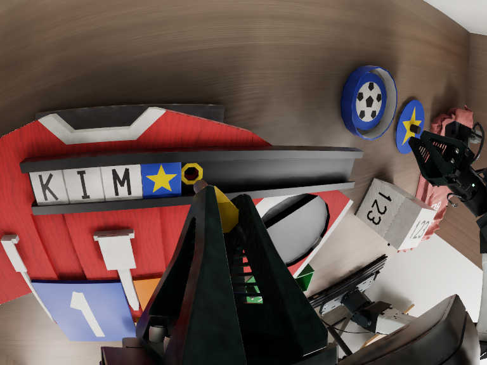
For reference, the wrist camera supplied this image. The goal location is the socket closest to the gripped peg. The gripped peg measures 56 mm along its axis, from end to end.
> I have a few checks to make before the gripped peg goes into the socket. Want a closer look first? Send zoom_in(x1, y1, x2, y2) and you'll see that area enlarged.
zoom_in(140, 130, 240, 230)
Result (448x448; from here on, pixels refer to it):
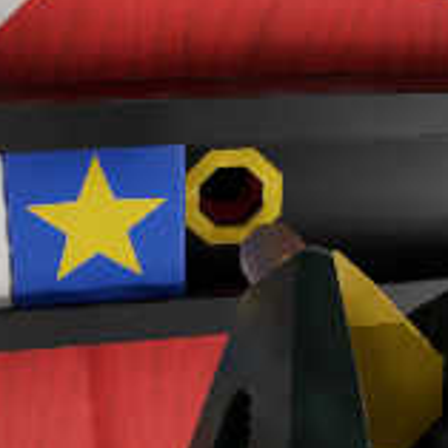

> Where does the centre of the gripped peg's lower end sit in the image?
(266, 247)

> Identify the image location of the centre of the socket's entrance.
(231, 197)

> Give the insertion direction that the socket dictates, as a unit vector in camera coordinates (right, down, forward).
[-0.36, -0.43, 0.83]

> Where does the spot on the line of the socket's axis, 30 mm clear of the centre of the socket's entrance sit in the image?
(265, 277)

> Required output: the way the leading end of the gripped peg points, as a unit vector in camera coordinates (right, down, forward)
[-0.36, -0.27, 0.89]

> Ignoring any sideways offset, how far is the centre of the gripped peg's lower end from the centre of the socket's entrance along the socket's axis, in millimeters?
27.6 mm

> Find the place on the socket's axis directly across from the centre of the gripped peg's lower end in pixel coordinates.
(262, 269)

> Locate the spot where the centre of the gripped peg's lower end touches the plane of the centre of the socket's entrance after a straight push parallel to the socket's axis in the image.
(234, 177)

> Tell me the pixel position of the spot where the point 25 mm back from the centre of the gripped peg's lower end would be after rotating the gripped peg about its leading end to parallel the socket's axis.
(306, 331)

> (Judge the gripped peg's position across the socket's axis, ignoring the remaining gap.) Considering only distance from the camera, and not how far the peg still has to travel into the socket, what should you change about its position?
Move it farther from the camera

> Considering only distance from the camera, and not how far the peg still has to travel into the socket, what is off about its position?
It is too close to the camera

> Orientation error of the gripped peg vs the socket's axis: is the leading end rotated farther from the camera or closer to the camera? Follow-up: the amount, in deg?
10° farther

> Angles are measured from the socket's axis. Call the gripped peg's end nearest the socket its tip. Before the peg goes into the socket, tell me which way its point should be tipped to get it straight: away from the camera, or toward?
Toward
